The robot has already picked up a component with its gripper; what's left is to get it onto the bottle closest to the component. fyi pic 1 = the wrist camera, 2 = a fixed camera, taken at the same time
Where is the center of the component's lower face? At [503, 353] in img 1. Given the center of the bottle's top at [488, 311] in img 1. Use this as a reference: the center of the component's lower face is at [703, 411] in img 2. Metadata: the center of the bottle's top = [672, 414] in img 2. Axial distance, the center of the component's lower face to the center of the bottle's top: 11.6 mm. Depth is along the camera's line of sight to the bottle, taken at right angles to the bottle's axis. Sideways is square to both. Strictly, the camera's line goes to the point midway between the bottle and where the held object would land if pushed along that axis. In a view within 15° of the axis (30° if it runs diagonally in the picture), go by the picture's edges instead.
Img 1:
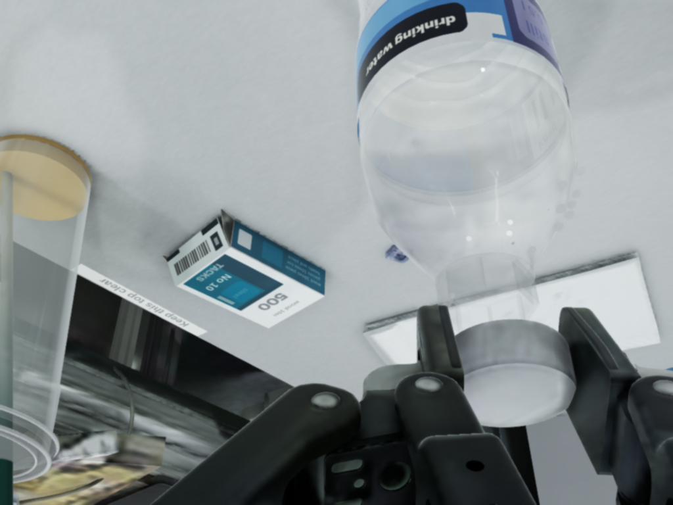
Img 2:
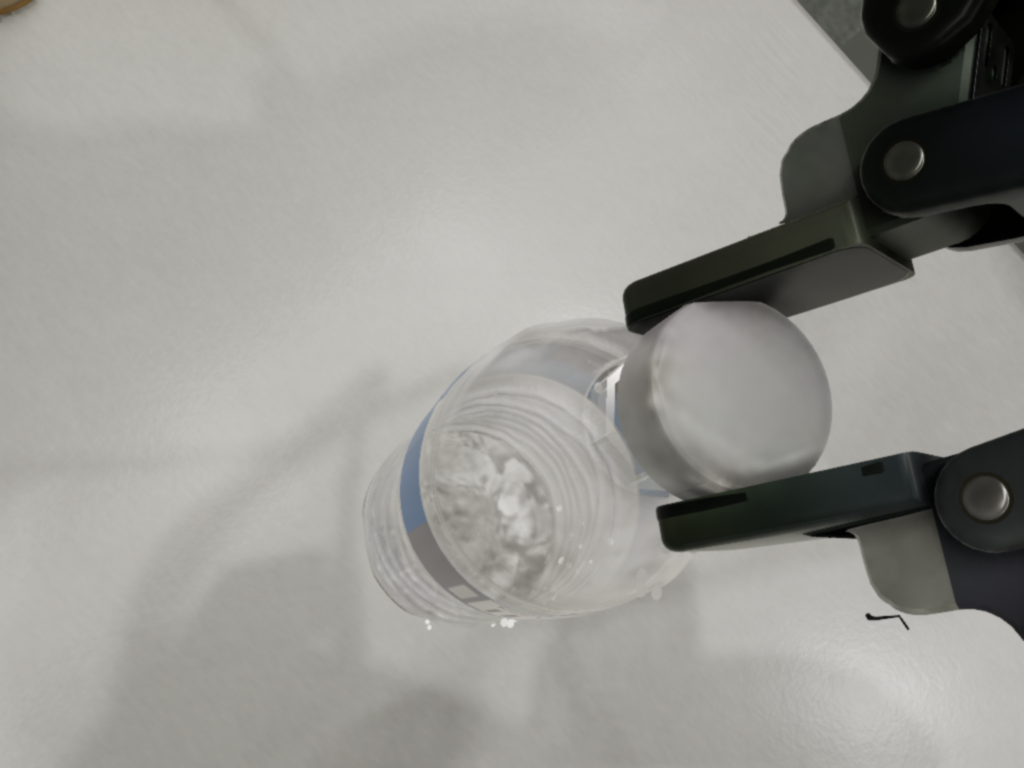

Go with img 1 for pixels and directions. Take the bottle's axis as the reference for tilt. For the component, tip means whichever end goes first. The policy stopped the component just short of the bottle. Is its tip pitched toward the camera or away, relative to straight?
Its tip is pitched away from the camera.
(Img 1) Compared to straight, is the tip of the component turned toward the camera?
No
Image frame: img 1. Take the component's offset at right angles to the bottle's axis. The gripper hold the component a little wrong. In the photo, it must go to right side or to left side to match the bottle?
Left side
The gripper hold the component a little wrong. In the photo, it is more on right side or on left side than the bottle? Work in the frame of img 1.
Right side
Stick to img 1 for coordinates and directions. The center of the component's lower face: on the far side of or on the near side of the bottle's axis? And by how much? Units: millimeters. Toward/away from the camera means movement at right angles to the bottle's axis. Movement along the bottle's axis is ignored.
0.6 mm to the far side
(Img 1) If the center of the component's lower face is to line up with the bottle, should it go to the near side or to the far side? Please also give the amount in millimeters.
0.6 mm to the near side
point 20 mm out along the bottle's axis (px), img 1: [499, 385]
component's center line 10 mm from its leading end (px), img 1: [509, 391]
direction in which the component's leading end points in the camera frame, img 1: [0.04, -0.75, 0.65]
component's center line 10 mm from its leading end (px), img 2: [738, 394]
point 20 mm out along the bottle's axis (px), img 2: [727, 385]
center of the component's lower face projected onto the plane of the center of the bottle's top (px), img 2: [673, 426]
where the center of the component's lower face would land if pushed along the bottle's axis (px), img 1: [497, 311]
